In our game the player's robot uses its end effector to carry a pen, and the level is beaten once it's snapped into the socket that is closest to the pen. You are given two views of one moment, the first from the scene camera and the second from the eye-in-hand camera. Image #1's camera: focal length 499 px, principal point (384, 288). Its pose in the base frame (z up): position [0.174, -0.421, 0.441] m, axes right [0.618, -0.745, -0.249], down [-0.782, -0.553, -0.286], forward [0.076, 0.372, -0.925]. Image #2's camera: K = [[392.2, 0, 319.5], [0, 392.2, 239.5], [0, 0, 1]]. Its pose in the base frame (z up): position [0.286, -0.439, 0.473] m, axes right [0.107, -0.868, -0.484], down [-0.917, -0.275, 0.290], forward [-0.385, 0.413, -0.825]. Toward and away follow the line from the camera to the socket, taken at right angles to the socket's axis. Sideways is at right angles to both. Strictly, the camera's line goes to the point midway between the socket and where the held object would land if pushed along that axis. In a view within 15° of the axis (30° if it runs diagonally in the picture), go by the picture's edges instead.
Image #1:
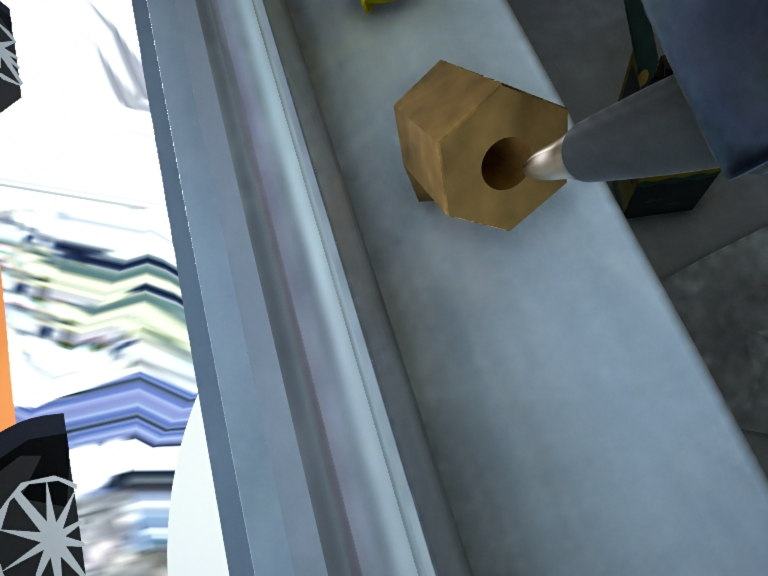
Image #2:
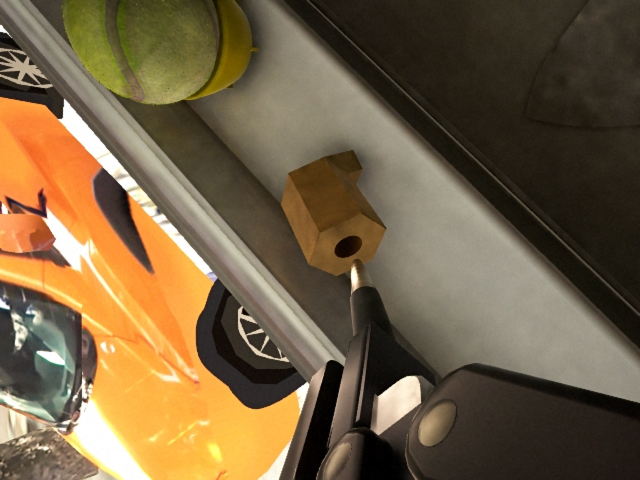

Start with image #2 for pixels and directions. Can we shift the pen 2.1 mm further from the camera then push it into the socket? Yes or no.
No. Swing the pen's back end 9° to the right and 24° further from the camera, pivoting on its leading end. Then make that move, and slide it straight in.
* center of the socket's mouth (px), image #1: (506, 164)
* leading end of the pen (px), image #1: (530, 169)
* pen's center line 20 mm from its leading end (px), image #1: (579, 154)
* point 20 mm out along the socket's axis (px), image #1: (550, 194)
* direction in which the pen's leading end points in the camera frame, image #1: [-0.13, -0.11, 0.99]
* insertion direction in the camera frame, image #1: [-0.23, -0.51, 0.83]
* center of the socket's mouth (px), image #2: (348, 247)
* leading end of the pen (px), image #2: (356, 262)
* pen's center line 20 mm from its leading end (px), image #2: (363, 292)
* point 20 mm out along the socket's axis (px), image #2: (369, 283)
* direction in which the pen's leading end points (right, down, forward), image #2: [-0.04, -0.46, 0.88]
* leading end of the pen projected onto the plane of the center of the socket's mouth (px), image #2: (346, 244)
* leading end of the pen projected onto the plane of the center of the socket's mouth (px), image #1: (508, 155)
